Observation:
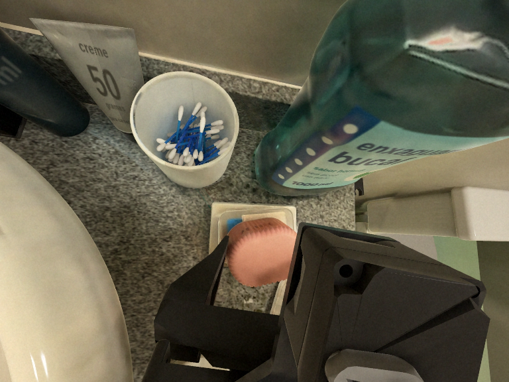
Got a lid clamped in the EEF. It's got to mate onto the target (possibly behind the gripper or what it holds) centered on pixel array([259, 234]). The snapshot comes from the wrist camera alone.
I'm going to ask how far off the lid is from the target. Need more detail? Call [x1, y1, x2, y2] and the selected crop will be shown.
[190, 170, 330, 310]
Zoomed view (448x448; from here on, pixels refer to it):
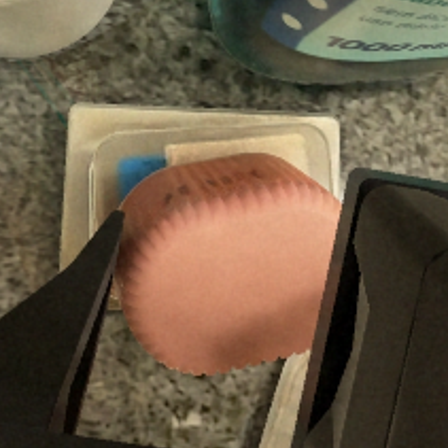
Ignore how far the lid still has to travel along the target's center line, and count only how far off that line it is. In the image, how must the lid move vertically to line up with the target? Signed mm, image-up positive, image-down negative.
+8.6 mm
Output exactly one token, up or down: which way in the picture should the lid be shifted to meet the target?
up
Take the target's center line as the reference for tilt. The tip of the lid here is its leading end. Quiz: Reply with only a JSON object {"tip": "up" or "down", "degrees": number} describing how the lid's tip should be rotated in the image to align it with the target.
{"tip": "down", "degrees": 9}
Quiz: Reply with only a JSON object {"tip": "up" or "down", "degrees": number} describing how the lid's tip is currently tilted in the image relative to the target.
{"tip": "up", "degrees": 9}
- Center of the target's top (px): [221, 207]
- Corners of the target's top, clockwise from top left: [95, 130], [329, 122], [342, 281], [98, 303]
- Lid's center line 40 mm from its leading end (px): [256, 278]
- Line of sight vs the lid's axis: 20°
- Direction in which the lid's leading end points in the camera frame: [-0.22, 0.00, 0.98]
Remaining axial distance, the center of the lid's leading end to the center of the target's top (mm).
Unclear from nearly end-on: roughly 0 to 22 mm. A look from the side would help.
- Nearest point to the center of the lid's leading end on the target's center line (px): [224, 208]
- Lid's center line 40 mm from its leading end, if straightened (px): [253, 251]
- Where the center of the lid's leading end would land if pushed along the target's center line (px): [214, 235]
